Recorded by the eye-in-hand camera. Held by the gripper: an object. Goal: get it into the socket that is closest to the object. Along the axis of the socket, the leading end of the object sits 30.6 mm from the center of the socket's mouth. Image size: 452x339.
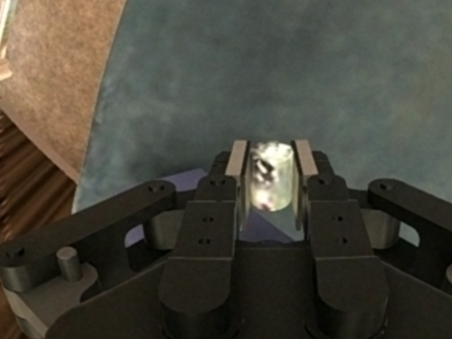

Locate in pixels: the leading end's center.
[271, 198]

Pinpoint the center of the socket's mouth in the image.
[270, 252]

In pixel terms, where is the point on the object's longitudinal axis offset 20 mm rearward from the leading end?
[271, 157]

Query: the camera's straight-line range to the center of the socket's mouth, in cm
17.7 cm

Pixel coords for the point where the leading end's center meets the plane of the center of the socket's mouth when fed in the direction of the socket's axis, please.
[265, 252]

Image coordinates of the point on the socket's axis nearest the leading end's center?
[276, 197]

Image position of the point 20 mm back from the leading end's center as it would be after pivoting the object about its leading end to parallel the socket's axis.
[275, 155]

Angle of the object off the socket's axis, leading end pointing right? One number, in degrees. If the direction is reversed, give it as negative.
4

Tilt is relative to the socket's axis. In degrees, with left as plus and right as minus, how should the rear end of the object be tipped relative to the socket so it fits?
-4°

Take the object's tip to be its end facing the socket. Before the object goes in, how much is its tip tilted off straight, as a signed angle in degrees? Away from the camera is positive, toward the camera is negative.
+5°

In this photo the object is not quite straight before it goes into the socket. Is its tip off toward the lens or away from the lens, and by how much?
Away from the lens, 5°

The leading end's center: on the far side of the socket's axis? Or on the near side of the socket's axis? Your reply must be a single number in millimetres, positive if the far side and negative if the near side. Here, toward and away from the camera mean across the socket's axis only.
-1
